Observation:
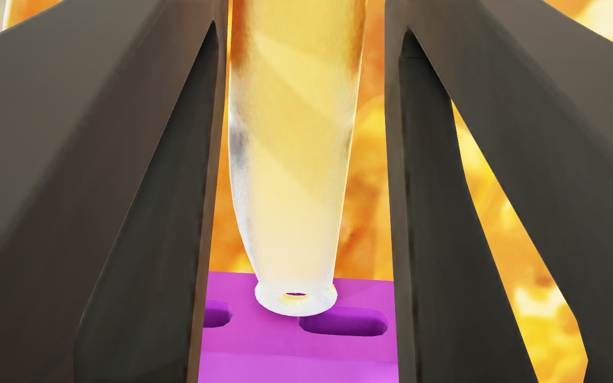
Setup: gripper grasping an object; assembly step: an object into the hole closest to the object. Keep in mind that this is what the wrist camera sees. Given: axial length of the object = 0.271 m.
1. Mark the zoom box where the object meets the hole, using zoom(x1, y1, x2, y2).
zoom(190, 93, 480, 383)
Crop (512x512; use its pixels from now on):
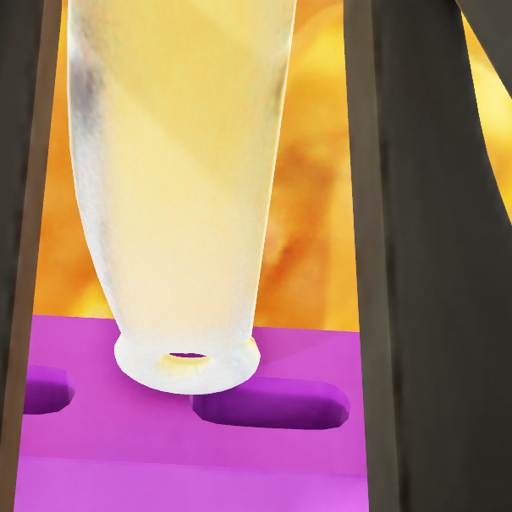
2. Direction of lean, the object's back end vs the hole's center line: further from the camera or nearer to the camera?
nearer
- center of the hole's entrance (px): (270, 402)
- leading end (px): (186, 386)
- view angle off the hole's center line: 37°
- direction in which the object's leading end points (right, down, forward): [-0.02, 0.63, 0.77]
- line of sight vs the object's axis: 26°
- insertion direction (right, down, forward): [-0.04, 0.77, 0.63]
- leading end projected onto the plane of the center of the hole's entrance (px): (186, 398)
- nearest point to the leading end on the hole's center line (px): (271, 389)
